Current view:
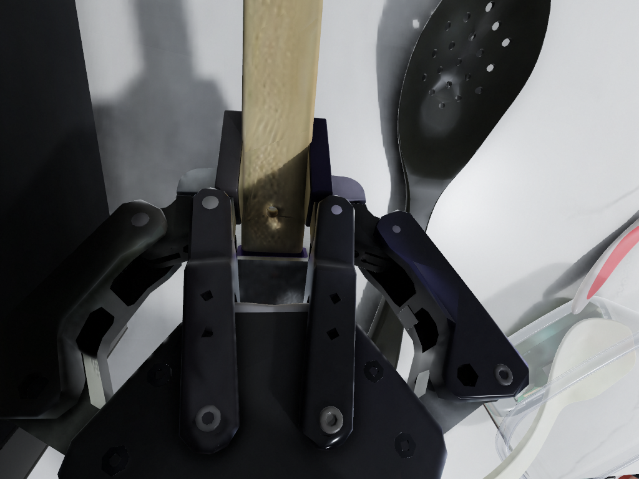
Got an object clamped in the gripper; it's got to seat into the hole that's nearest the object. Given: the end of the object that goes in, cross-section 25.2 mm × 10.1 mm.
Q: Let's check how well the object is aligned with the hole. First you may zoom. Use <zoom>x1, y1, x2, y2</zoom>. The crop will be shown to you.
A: <zoom>110, 0, 430, 320</zoom>
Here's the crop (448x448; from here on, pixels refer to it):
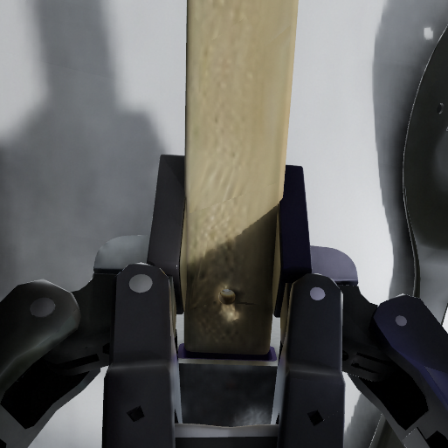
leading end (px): (227,347)
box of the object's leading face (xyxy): [184, 338, 269, 357]
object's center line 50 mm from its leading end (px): (236,177)
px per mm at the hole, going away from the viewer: 1.2
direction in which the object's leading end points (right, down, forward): [-0.11, 0.89, 0.45]
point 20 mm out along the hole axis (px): (230,287)
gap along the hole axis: 1.2 mm
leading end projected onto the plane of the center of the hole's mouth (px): (227,351)
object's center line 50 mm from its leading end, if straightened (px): (235,174)
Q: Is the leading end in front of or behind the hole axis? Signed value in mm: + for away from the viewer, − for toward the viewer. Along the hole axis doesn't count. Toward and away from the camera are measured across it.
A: 0.4
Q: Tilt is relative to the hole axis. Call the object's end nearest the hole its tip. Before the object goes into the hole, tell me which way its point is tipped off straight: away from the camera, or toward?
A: Away
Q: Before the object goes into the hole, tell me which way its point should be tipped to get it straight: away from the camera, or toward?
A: Toward
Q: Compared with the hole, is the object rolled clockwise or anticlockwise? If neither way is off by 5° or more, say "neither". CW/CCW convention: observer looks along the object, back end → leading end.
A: neither
